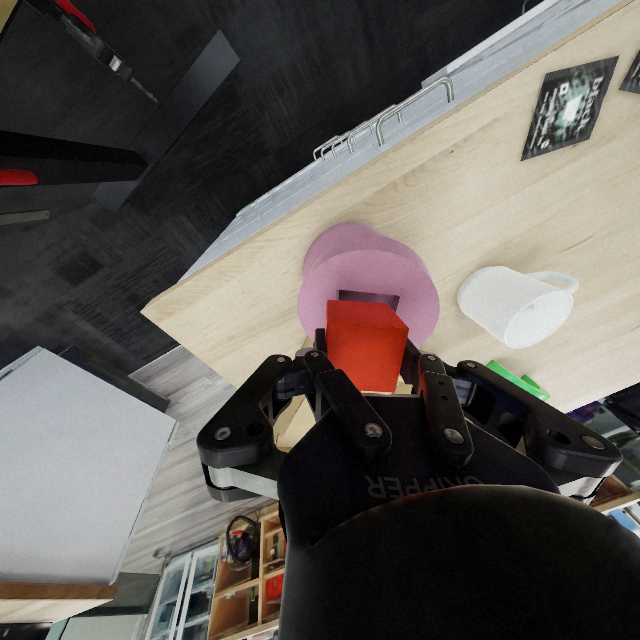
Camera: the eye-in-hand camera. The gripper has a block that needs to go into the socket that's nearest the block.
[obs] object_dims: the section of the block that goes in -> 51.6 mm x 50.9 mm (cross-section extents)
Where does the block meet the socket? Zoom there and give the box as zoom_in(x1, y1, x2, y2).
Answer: zoom_in(270, 270, 420, 420)
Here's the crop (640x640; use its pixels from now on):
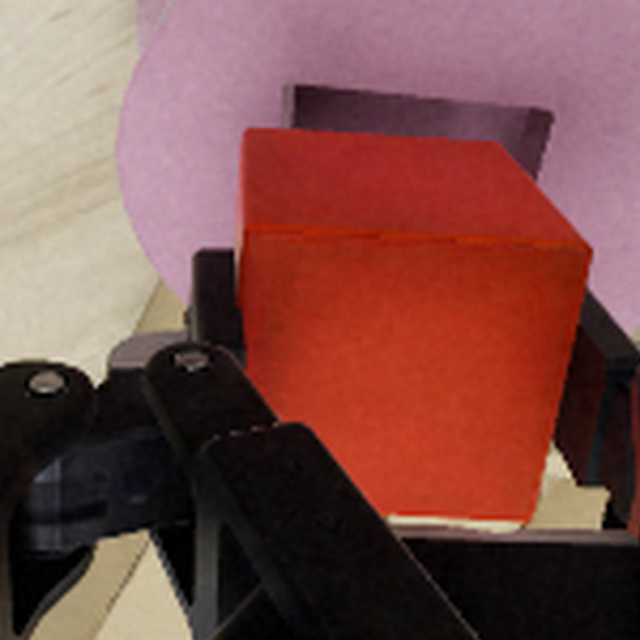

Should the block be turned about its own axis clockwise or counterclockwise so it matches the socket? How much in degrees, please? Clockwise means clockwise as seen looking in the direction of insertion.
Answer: counterclockwise, 1°

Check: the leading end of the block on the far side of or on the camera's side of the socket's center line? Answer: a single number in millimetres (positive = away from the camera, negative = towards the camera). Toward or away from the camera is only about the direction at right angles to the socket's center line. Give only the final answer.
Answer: +2.4

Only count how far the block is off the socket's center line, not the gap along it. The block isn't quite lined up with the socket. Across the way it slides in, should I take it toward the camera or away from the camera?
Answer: toward

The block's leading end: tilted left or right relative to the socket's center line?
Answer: left

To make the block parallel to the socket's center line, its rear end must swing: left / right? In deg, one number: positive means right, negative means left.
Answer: -10

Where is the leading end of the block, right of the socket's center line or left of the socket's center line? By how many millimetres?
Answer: left, 7.5 mm

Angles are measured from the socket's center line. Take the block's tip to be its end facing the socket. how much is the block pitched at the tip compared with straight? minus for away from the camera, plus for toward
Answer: -17°

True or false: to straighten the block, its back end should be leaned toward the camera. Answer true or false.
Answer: false
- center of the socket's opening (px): x=398, y=201
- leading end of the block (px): x=357, y=250
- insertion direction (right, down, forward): [0.19, -0.62, 0.76]
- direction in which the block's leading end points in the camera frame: [0.03, -0.37, 0.93]
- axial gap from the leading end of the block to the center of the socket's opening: 14.7 mm
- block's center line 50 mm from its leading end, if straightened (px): x=333, y=446
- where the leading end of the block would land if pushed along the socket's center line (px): x=362, y=206
